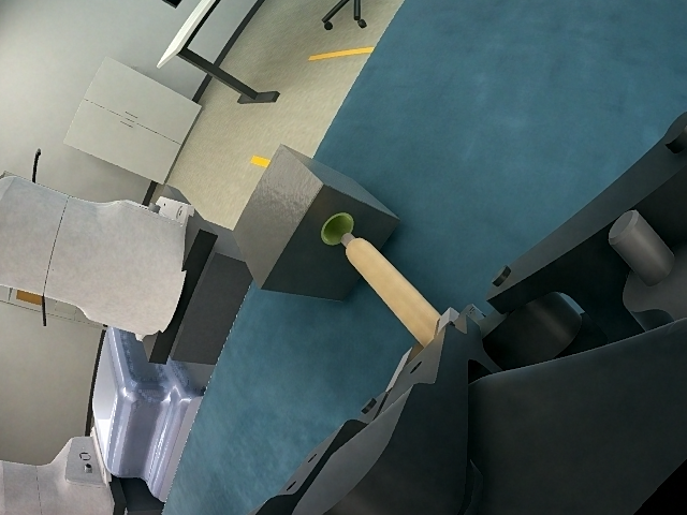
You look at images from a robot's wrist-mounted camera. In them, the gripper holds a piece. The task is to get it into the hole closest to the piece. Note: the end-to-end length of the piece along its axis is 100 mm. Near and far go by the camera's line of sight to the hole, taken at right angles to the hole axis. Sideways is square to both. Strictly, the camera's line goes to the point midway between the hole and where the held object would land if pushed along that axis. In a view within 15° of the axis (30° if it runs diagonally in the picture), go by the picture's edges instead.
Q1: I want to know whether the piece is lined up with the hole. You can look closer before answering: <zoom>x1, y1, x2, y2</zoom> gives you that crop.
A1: <zoom>280, 190, 410, 320</zoom>
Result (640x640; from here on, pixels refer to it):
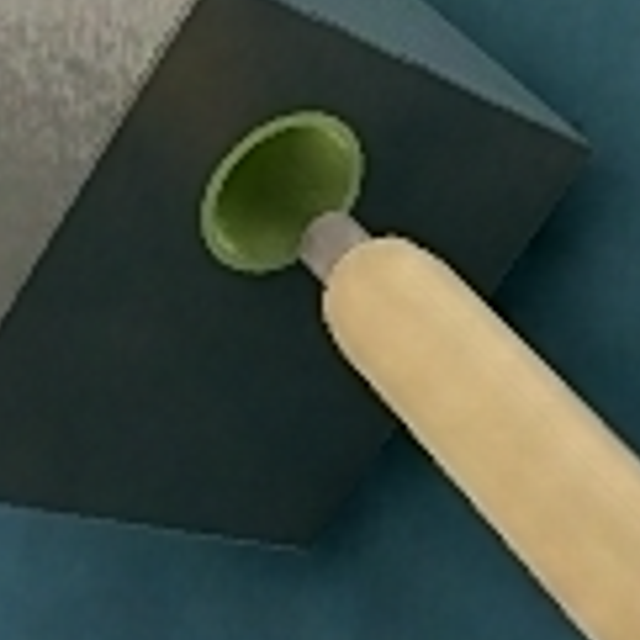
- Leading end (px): (321, 231)
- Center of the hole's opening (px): (284, 194)
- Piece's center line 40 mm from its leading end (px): (579, 512)
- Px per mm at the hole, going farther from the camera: 7.2
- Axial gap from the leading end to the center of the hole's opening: 4.6 mm
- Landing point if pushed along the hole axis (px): (297, 205)
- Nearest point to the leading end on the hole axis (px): (307, 220)
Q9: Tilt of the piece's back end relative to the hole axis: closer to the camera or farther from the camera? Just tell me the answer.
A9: Farther
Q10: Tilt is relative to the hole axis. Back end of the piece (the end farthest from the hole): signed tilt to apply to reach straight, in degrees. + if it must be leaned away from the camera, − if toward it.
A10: -3.8°
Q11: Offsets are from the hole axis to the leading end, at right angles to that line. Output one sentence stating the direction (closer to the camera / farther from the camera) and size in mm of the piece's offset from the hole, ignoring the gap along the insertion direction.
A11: The piece is 2.4 mm farther from the camera.
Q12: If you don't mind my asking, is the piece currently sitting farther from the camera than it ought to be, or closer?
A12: farther
